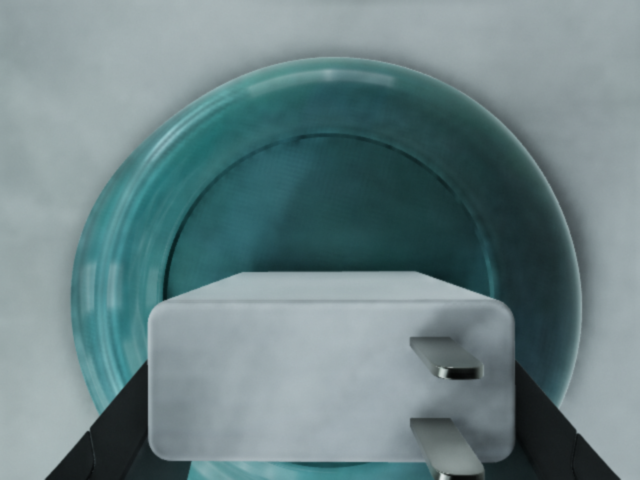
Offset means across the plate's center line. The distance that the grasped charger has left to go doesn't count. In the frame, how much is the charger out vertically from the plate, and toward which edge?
6.0 mm, toward the bottom edge
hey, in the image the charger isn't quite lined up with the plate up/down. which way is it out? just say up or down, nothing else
down
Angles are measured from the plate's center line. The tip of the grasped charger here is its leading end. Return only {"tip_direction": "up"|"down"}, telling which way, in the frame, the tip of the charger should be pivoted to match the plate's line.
{"tip_direction": "down"}
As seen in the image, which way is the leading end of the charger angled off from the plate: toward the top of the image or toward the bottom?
top
